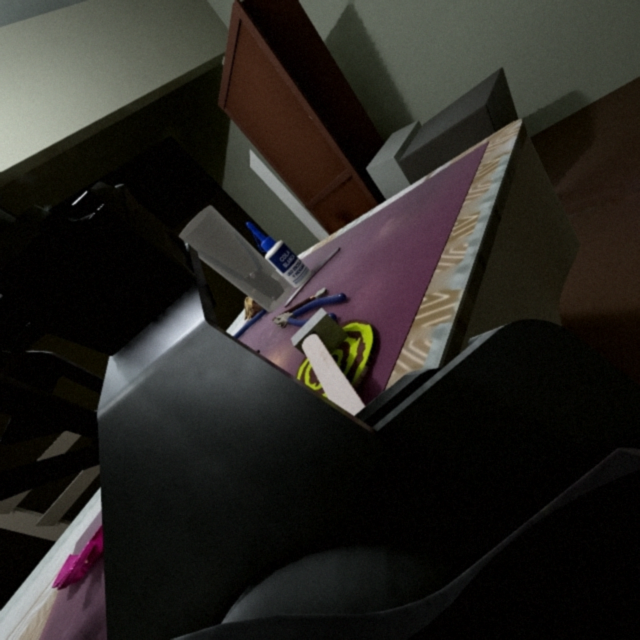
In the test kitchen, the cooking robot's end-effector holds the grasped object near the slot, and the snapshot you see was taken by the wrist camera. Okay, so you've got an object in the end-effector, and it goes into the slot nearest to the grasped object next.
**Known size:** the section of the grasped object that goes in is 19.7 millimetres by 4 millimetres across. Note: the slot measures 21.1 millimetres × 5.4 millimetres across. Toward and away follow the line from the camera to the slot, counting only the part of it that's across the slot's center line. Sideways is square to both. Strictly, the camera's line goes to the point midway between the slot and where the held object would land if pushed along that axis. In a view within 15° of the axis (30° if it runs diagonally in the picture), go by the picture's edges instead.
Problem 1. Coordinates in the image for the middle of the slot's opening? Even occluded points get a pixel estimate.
[308, 339]
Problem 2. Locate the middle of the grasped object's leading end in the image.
[308, 338]
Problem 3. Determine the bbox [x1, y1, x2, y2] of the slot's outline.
[300, 330, 317, 347]
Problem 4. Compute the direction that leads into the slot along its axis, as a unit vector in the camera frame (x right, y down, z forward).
[-0.26, -0.31, 0.91]
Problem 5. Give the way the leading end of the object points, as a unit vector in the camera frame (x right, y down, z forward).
[-0.32, -0.41, 0.86]
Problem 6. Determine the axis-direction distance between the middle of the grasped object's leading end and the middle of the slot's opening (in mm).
2.3 mm
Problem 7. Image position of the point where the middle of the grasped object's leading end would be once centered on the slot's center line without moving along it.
[309, 339]
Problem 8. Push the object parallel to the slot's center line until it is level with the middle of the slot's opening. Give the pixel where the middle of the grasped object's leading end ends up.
[307, 337]
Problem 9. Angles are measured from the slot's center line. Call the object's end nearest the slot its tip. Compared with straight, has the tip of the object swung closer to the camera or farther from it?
closer
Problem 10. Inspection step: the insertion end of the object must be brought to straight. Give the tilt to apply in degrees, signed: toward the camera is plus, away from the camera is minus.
-7°
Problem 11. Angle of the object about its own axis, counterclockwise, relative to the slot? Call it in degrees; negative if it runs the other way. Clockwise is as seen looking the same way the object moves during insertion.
-5
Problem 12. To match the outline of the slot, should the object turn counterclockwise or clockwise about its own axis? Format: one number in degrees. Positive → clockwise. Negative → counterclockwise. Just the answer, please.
-5
